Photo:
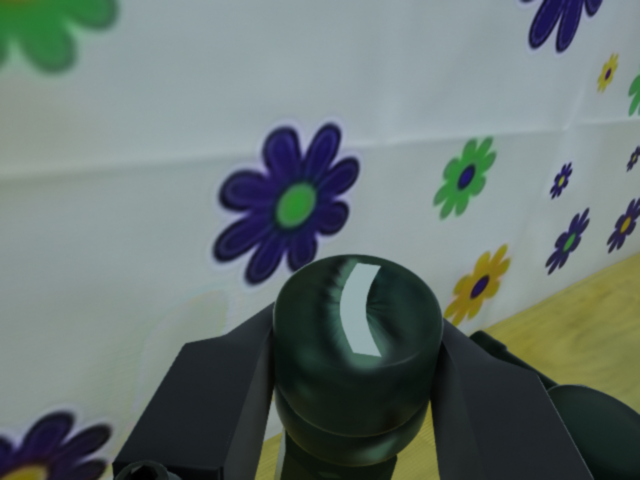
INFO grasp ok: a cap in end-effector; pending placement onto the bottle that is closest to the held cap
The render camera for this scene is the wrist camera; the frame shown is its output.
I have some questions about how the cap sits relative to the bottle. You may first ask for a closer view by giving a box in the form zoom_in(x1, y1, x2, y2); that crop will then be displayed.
zoom_in(190, 130, 540, 480)
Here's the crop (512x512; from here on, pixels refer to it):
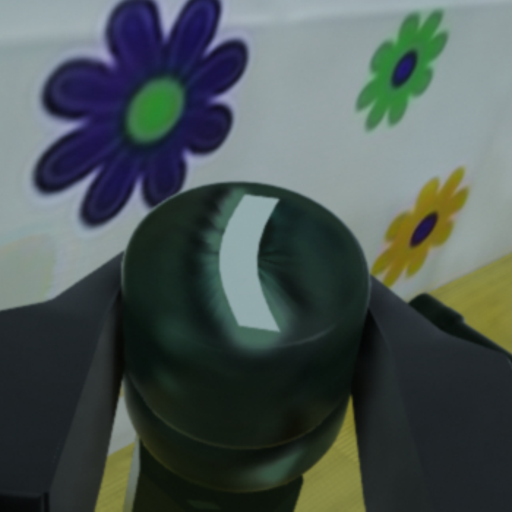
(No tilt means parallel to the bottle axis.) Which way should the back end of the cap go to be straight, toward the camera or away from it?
Away from the camera, by 13°.
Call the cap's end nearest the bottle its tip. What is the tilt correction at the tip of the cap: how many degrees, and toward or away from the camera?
13° toward the camera
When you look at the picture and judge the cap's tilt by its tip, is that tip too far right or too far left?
The tip is too far right.
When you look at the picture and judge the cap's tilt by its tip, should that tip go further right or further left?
The tip should go further left.
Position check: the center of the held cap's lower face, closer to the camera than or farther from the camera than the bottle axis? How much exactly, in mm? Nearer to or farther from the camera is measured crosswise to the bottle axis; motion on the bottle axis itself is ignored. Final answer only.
0.3 mm closer
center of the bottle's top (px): (219, 447)
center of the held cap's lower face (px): (233, 393)
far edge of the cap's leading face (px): (251, 312)
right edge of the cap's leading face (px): (341, 418)
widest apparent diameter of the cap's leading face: 216 px
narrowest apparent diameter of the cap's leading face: 185 px
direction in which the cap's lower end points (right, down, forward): [-0.02, 0.78, 0.63]
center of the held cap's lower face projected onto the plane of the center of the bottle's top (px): (219, 449)
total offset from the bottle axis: 0.3 mm
